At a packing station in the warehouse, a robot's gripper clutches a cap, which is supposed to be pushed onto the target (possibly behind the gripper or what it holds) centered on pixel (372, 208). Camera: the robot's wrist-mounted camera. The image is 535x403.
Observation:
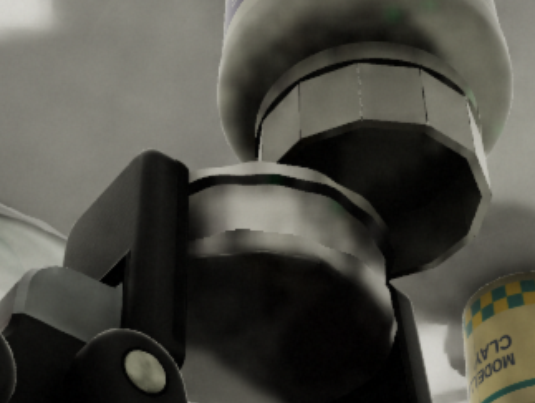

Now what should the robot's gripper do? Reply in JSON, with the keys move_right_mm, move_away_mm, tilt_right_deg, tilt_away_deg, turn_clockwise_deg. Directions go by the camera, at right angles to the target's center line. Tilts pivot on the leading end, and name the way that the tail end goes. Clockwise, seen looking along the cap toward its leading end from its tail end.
{"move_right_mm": 16.9, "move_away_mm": -6.8, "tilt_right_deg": 1, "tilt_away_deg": 0, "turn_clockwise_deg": 0}

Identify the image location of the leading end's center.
[257, 259]

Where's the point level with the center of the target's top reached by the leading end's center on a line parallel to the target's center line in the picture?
[258, 242]

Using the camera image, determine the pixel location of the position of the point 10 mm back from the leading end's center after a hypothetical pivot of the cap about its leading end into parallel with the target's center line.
[256, 313]
